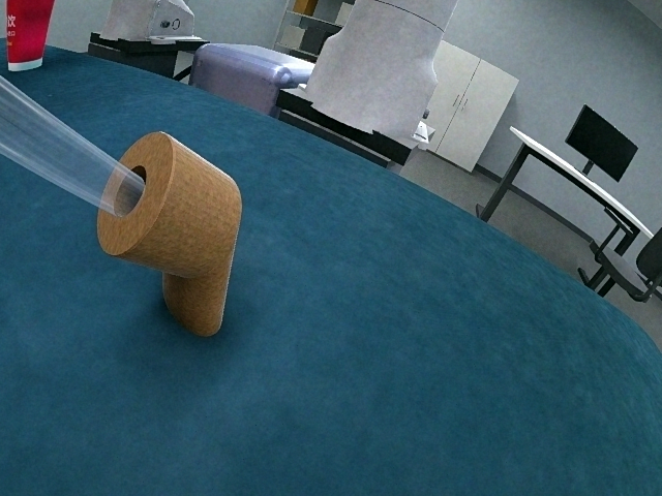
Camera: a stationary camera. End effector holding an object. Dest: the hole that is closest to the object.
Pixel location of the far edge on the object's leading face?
[117, 191]
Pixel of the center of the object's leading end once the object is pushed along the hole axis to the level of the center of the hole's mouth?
[140, 202]
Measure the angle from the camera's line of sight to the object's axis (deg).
53.0°
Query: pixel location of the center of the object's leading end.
[128, 196]
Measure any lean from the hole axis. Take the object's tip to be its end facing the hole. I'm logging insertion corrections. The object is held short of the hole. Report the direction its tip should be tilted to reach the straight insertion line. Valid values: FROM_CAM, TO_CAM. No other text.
TO_CAM
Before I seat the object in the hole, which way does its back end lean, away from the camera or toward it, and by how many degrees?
Toward the camera, by 10.0 degrees.
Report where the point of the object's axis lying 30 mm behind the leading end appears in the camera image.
[29, 135]
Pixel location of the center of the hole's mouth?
[129, 190]
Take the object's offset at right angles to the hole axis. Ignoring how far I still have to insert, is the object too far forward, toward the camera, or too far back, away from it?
It's too far forward.
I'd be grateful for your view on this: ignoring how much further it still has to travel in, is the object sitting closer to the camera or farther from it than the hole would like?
closer
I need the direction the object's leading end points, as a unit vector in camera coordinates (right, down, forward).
[0.21, 0.27, 0.94]
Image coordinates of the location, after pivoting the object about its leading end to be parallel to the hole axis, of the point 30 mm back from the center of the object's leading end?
[19, 143]
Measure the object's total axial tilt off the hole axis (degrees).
10.9°
